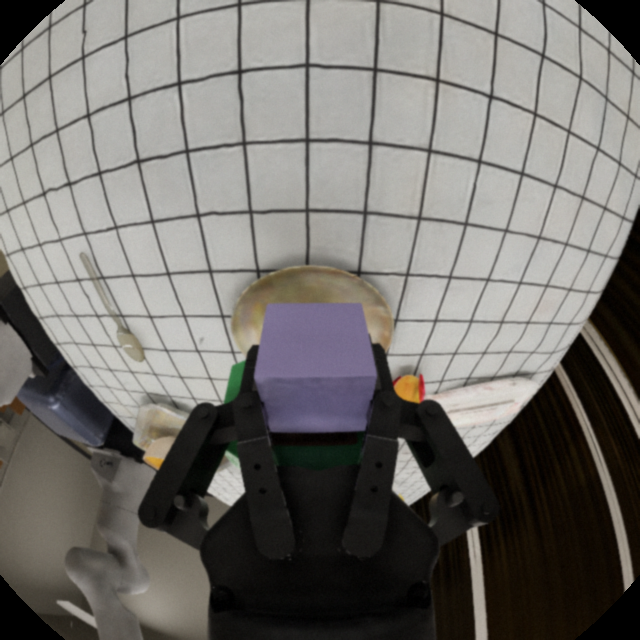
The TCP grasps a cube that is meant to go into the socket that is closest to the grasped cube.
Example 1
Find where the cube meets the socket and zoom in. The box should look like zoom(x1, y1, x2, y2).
zoom(230, 260, 490, 520)
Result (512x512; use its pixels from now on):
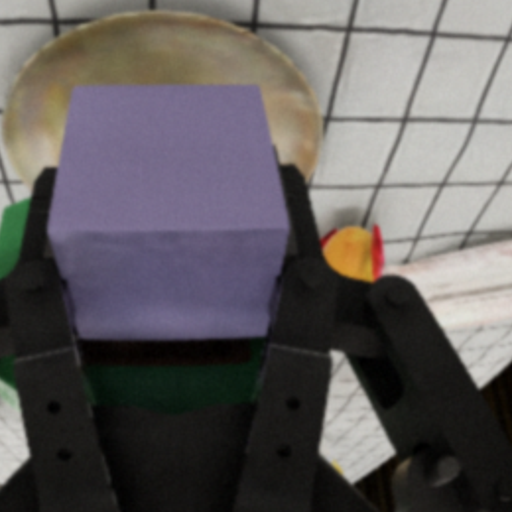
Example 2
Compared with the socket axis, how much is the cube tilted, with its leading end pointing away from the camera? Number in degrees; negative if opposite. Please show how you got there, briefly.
If it were straight, the cube would be seen about 32° from end-on
It's seen about 34° from end-on
Its rear end leans 34 - 32 = 2° away from the camera, so its leading end points towards the camera
So: -2
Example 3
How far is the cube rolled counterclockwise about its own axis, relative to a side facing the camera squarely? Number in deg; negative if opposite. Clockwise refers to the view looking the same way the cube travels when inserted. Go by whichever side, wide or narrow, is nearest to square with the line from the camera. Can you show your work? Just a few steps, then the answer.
Across its leading end, its midline runs from (85, 269) to (258, 267)
Square to the camera, that would run from (85, 269) to (258, 268)
So it's rolled about 1° counterclockwise
So: 1
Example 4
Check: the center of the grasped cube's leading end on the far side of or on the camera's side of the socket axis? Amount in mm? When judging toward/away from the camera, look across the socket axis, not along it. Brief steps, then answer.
Leading end at (171, 270), socket at (144, 281)
Gap along the axis ≈ 2.6 mm
Pushed straight in, it lands at (171, 274)
Its miss has a component of 5.3 px away from the camera
Scale that way ≈ 2.88 px/mm
Offset = 5.3 / 2.88 = 1.8 mm
So: 1.8 mm to the far side
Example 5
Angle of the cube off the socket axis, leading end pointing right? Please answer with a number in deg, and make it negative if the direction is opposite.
0
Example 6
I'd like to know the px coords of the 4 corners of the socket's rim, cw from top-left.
(64, 214), (228, 213), (242, 356), (46, 355)
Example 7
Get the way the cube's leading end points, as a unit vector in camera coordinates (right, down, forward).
[-0.01, 0.76, 0.65]
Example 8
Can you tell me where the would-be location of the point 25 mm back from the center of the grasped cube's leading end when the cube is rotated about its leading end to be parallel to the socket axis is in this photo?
(171, 218)
